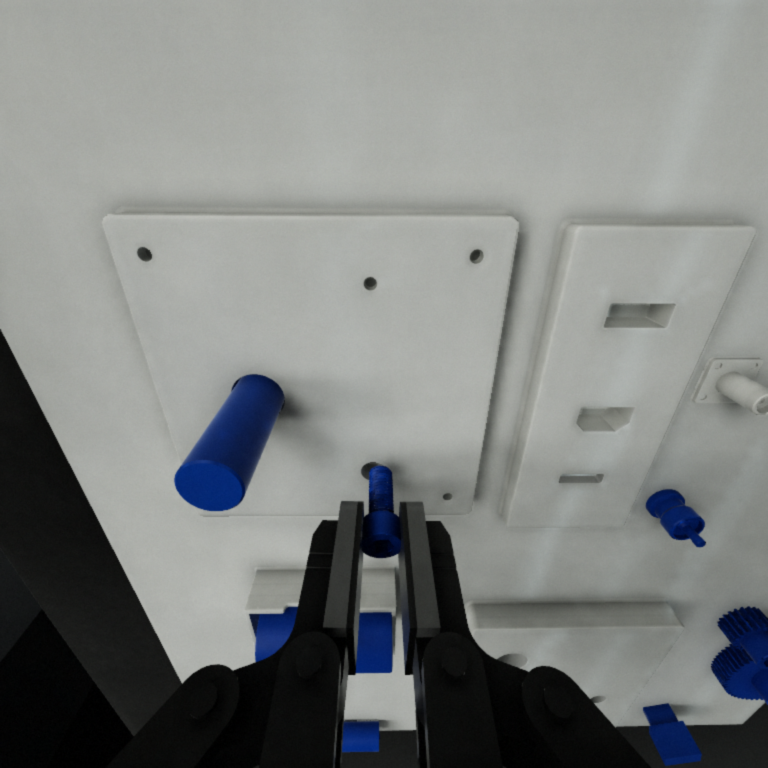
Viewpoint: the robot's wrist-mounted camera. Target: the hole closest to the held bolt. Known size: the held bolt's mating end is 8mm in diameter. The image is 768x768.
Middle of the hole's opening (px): (373, 471)
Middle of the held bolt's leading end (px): (380, 472)
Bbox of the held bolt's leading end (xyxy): [369, 464, 392, 480]
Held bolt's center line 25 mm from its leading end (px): (381, 537)
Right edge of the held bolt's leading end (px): (392, 472)
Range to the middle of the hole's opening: 14.3 cm
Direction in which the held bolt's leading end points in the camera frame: [-0.02, -0.57, 0.82]
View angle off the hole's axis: 42°
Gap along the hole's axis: 5.7 mm
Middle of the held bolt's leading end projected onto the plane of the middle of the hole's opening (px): (380, 462)
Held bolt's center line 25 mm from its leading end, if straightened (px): (381, 531)
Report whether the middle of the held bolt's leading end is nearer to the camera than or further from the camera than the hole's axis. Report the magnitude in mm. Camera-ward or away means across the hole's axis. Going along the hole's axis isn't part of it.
Nearer, 4.6 mm
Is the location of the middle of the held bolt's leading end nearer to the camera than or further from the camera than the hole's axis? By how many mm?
Nearer, 4.6 mm
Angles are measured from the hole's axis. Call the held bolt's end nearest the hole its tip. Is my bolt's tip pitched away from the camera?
No.
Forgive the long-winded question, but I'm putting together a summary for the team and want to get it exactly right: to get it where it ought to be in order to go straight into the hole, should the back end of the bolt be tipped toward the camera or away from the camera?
Toward
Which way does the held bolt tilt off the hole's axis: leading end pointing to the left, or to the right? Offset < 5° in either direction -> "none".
none
